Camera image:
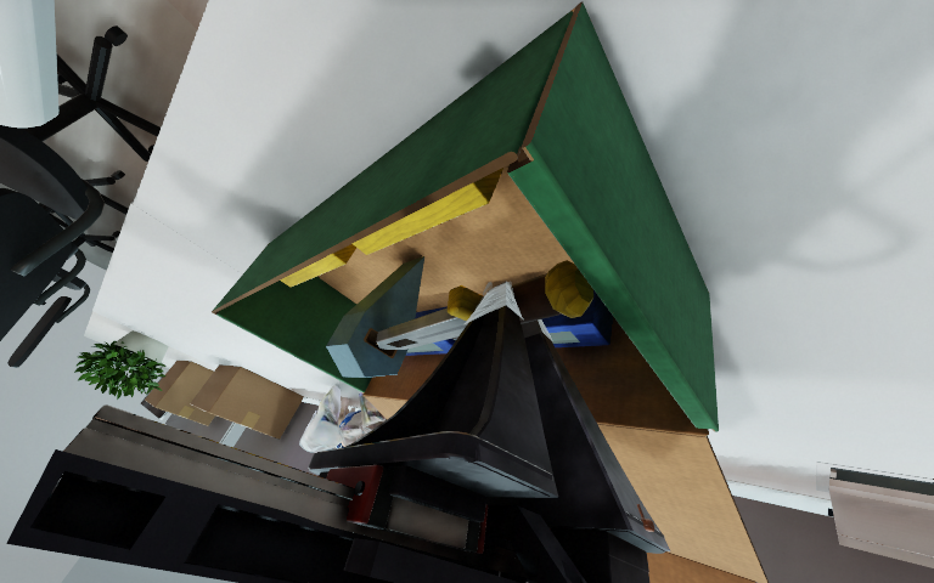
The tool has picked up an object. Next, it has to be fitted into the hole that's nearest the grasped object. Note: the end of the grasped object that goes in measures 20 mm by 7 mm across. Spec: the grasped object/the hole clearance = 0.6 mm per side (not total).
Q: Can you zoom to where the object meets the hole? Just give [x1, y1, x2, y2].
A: [320, 270, 450, 400]
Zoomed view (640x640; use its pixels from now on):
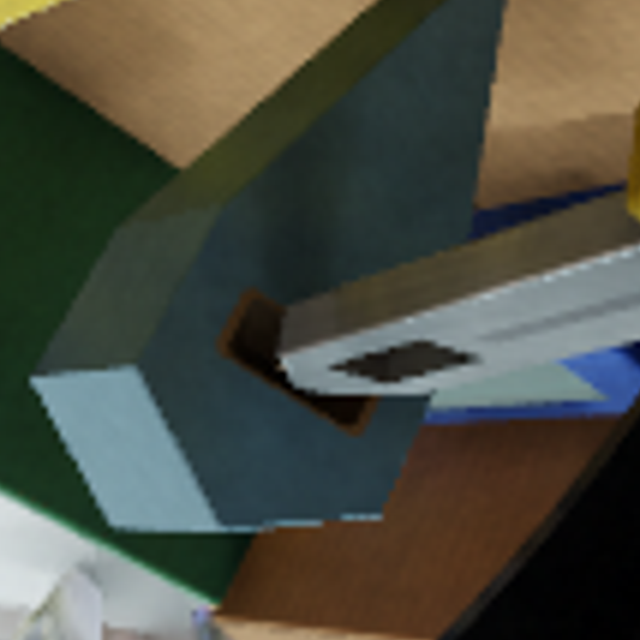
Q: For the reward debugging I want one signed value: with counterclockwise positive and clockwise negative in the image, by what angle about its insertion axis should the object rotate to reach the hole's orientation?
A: -14°
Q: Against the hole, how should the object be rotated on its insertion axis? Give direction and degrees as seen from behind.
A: Clockwise 14°
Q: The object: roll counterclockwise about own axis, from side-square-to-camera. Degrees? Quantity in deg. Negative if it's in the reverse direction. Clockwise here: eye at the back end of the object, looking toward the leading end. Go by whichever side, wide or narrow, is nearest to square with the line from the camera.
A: -29
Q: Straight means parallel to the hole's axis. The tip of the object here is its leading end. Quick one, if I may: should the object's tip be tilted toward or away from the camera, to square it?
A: Toward
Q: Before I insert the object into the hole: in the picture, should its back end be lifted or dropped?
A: Dropped
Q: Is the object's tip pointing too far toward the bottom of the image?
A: Yes
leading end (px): [308, 363]
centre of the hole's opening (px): [304, 364]
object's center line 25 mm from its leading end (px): [415, 332]
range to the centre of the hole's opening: 22.5 cm
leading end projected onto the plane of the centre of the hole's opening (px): [301, 363]
